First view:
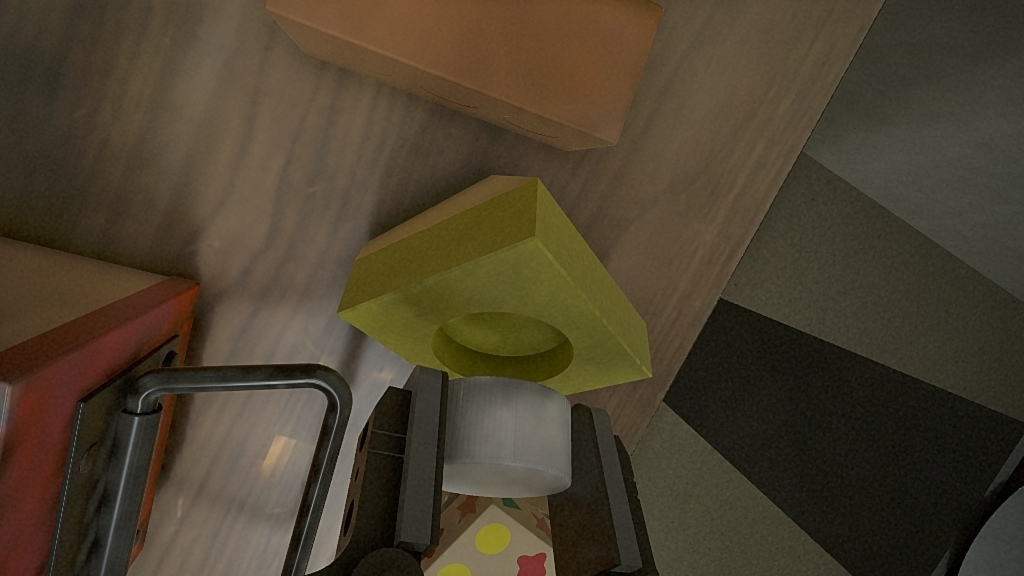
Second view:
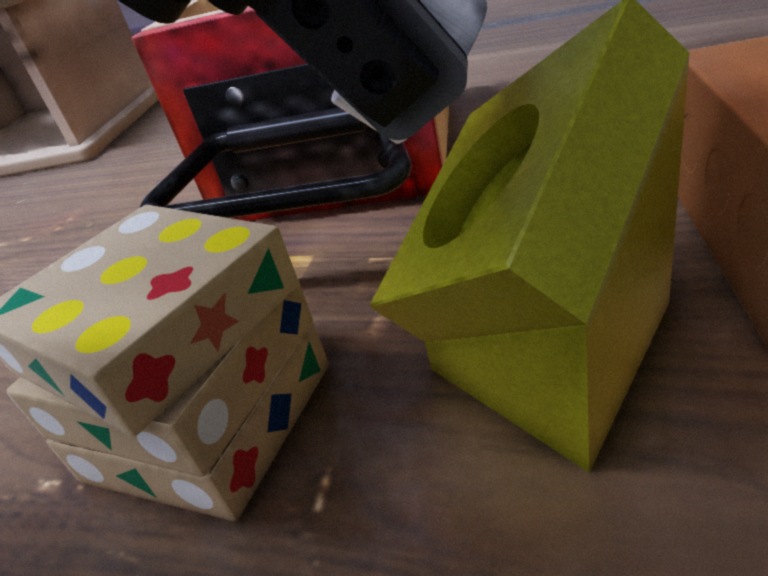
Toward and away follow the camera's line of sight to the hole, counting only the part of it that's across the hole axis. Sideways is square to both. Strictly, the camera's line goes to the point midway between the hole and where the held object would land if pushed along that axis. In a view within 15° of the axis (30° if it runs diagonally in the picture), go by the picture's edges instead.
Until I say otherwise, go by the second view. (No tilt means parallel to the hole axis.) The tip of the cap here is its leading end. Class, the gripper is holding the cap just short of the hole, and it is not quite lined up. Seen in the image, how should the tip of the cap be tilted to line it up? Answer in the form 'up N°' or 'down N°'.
down 4°
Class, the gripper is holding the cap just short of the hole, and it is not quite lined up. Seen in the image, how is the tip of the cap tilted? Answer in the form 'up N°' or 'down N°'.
up 4°
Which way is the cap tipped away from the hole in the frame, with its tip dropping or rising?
rising
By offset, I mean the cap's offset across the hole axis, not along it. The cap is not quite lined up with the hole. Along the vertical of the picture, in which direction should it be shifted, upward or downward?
Downward
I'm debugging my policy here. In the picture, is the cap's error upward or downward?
Upward
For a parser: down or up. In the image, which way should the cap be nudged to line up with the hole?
down
